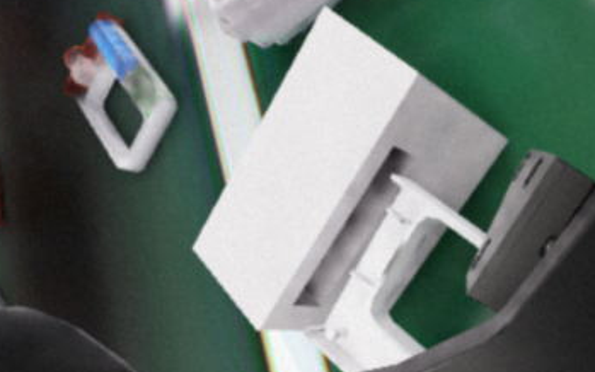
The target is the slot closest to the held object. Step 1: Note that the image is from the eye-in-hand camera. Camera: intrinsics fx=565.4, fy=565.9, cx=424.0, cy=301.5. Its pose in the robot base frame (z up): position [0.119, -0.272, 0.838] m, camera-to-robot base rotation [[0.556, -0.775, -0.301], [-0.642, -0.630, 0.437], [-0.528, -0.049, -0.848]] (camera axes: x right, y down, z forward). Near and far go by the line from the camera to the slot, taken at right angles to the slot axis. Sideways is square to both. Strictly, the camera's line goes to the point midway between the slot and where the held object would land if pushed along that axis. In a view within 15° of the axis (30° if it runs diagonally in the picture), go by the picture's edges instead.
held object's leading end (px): (354, 258)
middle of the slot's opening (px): (354, 233)
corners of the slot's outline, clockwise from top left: (393, 145), (418, 158), (321, 307), (292, 305)
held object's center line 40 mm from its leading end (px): (440, 329)
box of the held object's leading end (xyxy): [302, 173, 409, 333]
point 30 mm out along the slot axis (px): (406, 284)
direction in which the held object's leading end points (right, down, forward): [-0.72, -0.59, 0.37]
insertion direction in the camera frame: [-0.64, -0.63, 0.44]
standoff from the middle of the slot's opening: 12.4 mm
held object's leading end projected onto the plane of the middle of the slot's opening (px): (334, 237)
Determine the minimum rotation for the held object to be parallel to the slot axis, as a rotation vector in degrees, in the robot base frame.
[-5, 0, -3]
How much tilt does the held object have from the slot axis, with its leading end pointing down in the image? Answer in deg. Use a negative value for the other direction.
4.9
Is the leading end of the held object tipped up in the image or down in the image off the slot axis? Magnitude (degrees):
down, 4.9 degrees
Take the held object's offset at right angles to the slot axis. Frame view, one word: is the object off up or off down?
down
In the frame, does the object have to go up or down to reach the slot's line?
It has to go up in the frame.
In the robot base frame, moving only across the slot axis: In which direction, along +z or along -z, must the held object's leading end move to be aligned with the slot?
-z
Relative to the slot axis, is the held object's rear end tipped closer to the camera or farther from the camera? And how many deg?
farther, 3.9 degrees
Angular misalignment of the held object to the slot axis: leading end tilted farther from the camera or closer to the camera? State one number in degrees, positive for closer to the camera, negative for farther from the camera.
3.9
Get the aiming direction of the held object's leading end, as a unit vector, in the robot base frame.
[-0.06, 0.99, 0.09]
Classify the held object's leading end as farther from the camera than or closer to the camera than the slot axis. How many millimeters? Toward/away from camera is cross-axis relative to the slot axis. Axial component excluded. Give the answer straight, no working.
closer, 6.7 mm
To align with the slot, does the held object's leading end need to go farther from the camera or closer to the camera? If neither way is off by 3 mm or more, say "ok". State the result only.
farther
